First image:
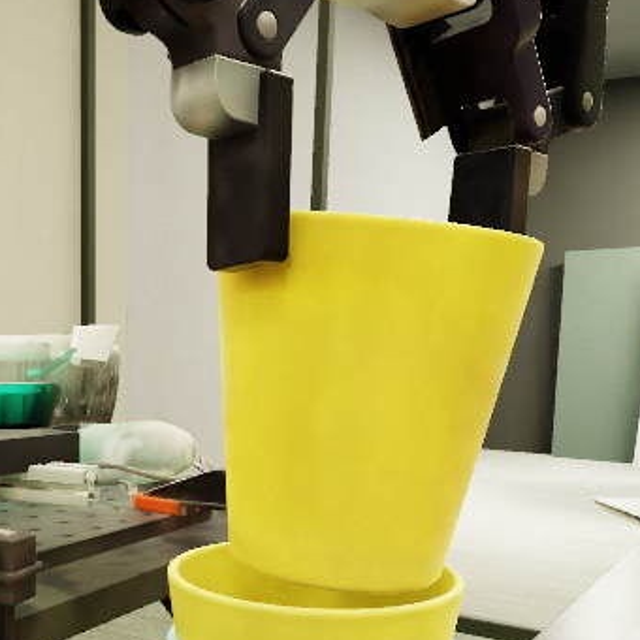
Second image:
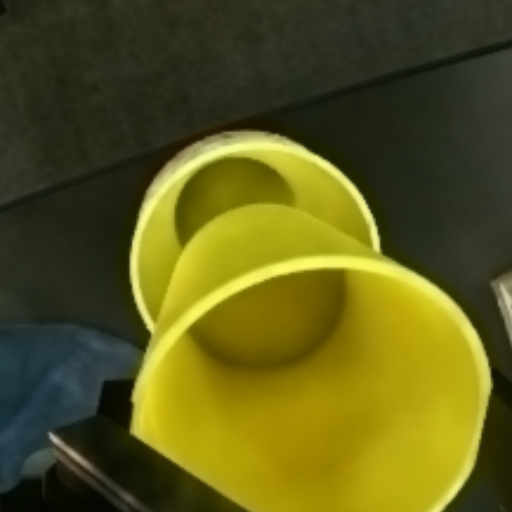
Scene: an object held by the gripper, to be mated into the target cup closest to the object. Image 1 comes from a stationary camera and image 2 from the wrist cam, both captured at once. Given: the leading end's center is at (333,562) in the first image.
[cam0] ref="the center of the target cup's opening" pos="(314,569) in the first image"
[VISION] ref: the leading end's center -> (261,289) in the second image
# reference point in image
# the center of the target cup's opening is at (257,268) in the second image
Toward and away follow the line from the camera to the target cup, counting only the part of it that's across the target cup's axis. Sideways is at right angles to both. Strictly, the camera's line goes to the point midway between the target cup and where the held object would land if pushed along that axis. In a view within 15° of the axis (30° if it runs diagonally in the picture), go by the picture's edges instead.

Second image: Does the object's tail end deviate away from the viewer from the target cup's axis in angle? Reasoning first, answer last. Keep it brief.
If it were straight, the object would be seen about 18° from end-on
It's seen about 23° from end-on
Its tail end leans 23 - 18 = 5° away from the viewer, so its leading end points toward the viewer
Final answer: Yes
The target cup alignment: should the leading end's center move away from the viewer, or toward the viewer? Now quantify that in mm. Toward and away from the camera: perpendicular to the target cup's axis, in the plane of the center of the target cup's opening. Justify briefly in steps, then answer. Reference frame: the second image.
The second image: leading end at (261,289), target cup at (257,268)
The first image: leading end at (333,562), target cup at (314,569)
Let g be the gap along the axis, d the offset away from the second image's camera, and s the offset to the right in the second image
s ≈ -1.3 mm
In the second image it looks 6.6 mm out along the axis: 0.28 g + 0.96 d + 0.01 s = 6.6
In the first image it looks 2.0 mm out along the axis: 0.97 g - 0.1 d + 0.22 s = 2.0
Solving: g = 3.0 mm, d = 6.0 mm
Final answer: Toward, 6.0 mm
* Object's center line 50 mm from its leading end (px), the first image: (357,372)
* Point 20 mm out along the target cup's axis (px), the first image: (317,496)
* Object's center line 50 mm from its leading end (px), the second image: (289,362)
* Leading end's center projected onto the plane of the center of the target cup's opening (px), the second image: (260,287)
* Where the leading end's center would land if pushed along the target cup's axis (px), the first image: (332,573)
